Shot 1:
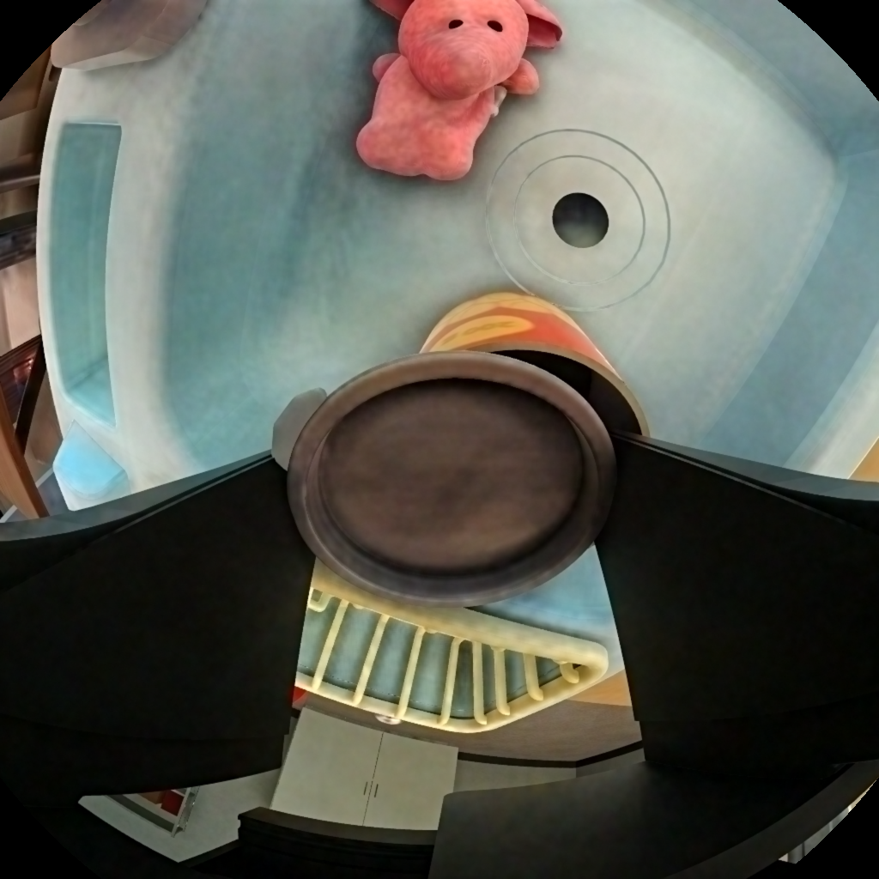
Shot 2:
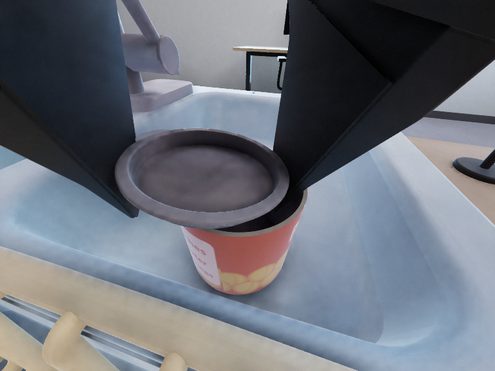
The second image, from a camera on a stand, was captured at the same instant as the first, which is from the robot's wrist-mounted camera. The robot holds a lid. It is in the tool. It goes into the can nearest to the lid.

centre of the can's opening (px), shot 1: (514, 478)
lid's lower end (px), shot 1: (452, 490)
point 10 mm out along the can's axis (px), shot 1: (515, 510)
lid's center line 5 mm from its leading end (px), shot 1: (453, 506)
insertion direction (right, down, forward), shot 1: [0.13, -0.54, 0.83]
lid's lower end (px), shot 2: (210, 175)
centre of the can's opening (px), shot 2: (239, 180)
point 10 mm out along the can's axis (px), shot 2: (239, 163)
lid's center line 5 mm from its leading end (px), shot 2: (211, 166)
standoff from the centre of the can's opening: 4.4 mm
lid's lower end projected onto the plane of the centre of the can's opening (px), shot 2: (211, 183)
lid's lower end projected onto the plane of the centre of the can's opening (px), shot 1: (454, 477)
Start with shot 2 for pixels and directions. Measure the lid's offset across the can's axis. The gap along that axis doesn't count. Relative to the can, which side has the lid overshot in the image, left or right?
Left
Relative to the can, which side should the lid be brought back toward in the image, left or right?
Right
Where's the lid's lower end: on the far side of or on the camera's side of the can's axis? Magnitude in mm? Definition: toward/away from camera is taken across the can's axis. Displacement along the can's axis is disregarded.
camera's side, 0.7 mm
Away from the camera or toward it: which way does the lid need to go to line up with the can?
away
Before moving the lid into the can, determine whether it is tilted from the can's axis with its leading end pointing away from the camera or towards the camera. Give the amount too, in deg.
towards, 1°
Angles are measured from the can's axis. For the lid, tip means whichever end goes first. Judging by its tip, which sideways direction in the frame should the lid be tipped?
Right
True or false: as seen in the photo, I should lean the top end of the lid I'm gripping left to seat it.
True
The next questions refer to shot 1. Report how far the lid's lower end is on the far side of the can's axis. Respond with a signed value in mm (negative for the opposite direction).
+0.5
